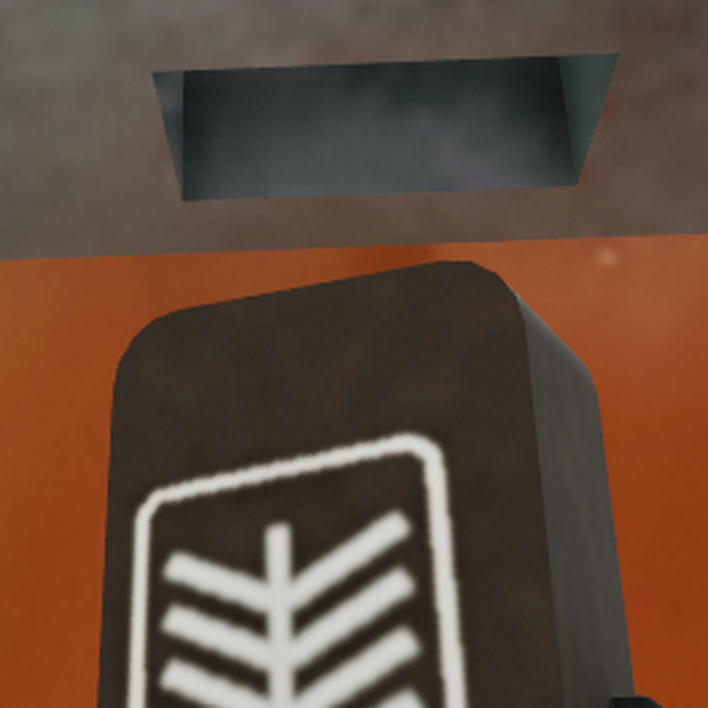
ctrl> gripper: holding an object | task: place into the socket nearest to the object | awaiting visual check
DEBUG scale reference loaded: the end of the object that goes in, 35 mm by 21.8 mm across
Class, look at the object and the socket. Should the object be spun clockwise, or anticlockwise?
clockwise

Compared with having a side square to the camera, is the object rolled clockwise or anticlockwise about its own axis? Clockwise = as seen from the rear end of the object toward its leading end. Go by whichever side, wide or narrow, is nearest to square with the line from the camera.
anticlockwise

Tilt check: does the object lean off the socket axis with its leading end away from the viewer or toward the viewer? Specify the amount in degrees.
1.4° toward
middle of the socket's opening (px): (381, 133)
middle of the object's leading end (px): (356, 324)
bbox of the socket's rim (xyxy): [151, 53, 619, 201]
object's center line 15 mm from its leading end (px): (366, 504)
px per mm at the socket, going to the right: 10.9
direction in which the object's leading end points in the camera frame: [-0.03, -0.88, 0.48]
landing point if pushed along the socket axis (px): (346, 134)
